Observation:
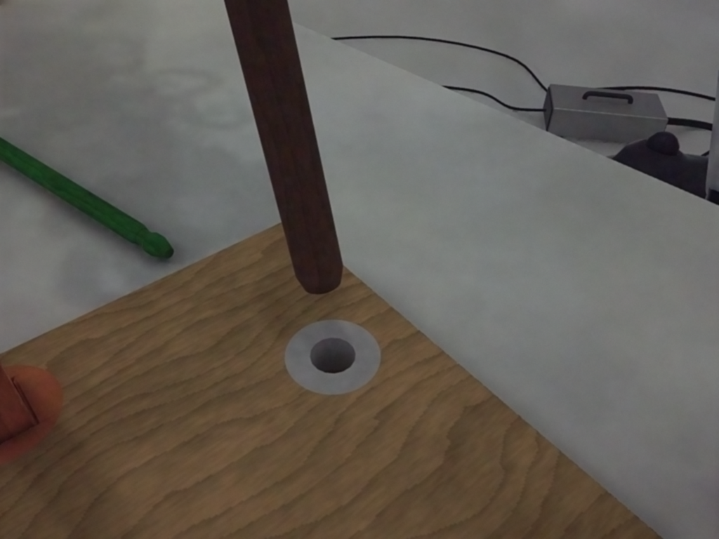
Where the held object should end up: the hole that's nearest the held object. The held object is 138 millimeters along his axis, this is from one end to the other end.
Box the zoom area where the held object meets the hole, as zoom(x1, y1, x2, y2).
zoom(80, 100, 410, 430)
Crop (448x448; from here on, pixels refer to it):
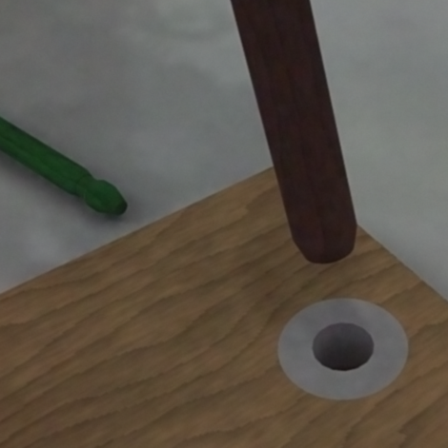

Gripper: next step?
Swing the held object's top 9.9° to the right and 11.7° nearer to the camera, pivoting on its lower end. Move the held object 2 mm to the right and 2 mm nearer to the camera. Then push it straight in.

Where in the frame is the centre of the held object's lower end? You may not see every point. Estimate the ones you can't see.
(329, 250)

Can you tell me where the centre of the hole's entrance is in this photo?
(343, 346)

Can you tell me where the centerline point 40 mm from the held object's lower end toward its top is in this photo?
(275, 21)

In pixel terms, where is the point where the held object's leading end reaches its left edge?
(301, 254)

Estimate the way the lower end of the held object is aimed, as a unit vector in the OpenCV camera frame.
[0.16, 0.84, 0.52]

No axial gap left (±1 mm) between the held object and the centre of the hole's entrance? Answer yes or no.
no

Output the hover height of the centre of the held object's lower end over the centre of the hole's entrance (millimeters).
23 mm

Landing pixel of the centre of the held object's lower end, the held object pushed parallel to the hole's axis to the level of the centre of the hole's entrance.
(331, 338)

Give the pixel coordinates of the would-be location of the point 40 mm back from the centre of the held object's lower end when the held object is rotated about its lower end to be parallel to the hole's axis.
(323, 41)
